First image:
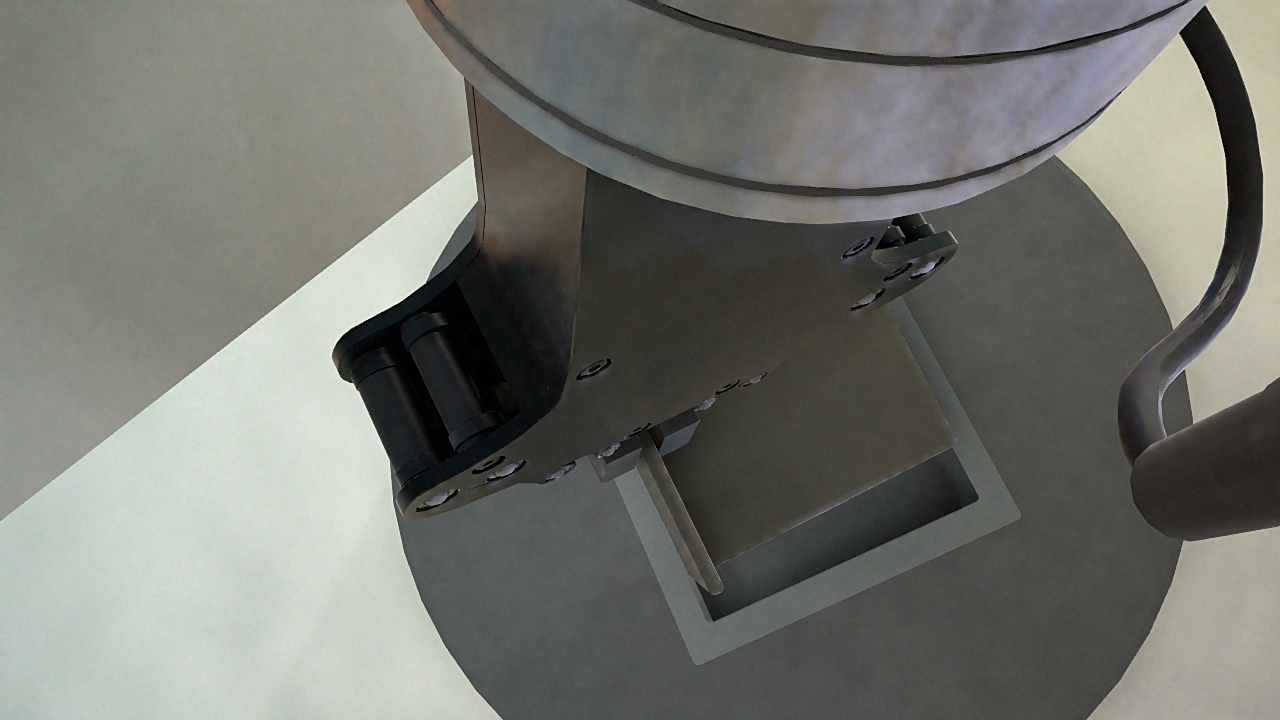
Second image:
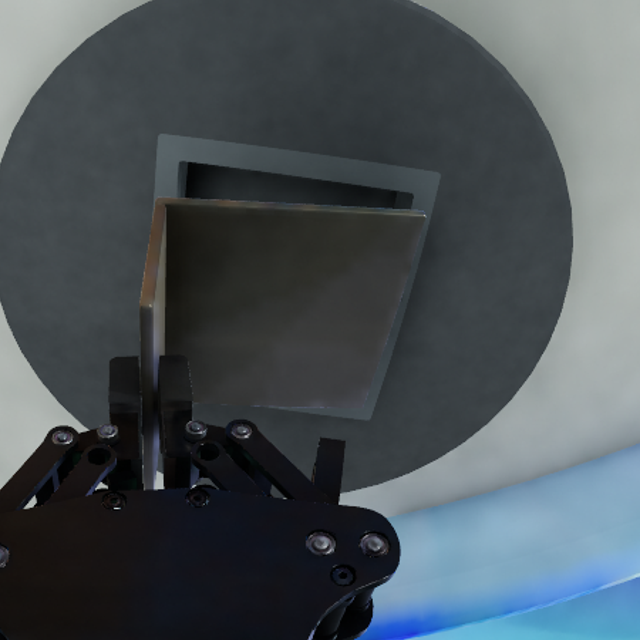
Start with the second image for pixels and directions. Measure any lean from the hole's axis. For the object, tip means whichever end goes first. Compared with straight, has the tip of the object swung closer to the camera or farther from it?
closer
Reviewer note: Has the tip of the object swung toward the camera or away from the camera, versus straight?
The tip has swung 12° toward the camera.
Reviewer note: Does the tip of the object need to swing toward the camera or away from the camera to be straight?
The tip needs to swing 12° away from the camera.
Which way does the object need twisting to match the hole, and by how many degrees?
Clockwise, 2°
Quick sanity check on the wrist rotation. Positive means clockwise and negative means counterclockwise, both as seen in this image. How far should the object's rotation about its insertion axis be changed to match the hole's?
2°
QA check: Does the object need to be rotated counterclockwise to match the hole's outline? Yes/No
No
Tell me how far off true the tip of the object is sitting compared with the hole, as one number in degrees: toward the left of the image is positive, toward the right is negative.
6°
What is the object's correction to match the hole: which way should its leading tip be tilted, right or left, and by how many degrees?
Right, 6 degrees
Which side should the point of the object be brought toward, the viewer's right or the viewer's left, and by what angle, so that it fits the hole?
The viewer's right, 6°
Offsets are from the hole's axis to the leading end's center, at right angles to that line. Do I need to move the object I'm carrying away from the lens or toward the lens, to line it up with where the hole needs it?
I need to move it away from the lens.
